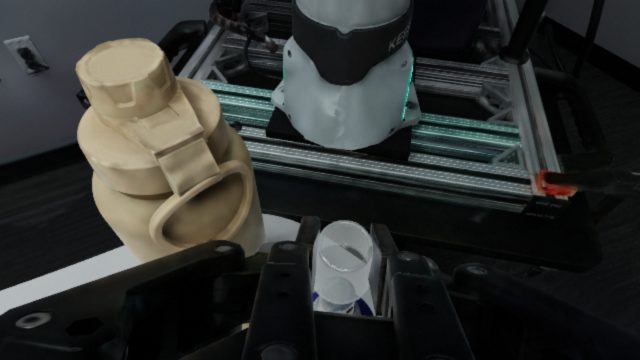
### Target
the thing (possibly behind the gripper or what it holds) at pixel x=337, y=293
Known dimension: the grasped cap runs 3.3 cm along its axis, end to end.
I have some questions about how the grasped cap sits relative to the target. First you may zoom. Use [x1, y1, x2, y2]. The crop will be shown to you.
[280, 200, 410, 330]
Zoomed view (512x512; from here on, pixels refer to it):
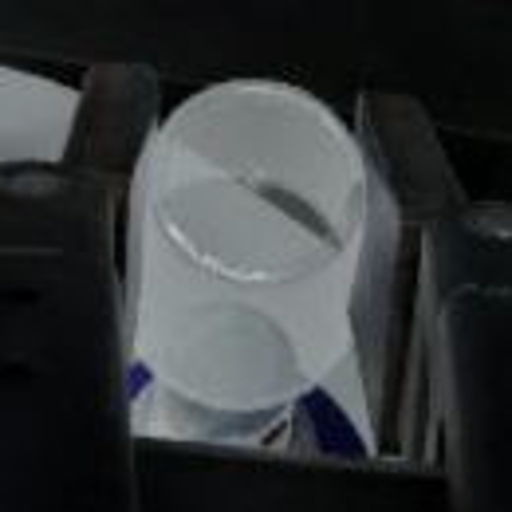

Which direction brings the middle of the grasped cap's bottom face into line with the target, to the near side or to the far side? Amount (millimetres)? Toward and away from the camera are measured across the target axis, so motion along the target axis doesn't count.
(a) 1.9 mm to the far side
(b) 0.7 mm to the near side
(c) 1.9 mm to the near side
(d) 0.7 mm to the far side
c

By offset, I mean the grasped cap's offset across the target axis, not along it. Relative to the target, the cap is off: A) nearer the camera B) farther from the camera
B

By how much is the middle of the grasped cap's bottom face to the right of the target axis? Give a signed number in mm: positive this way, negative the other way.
0.1

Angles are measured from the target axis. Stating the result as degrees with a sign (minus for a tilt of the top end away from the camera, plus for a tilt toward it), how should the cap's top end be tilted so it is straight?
-7.4°

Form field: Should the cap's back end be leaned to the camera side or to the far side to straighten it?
The back end should be leaned 7.4° to the far side.

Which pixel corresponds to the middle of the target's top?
(227, 367)

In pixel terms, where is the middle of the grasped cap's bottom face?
(238, 287)

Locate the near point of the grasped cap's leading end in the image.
(222, 410)

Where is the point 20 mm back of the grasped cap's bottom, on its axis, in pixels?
(248, 225)

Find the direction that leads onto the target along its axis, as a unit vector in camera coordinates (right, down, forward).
[-0.01, 0.63, 0.78]

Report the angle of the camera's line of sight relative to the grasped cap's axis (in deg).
18.0

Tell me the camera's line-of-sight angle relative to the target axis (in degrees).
22.4

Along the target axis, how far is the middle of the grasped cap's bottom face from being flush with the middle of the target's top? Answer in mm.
18.3 mm

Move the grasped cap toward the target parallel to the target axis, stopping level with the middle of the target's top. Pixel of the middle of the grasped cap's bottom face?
(229, 352)

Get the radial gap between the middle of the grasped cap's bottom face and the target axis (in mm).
1.9
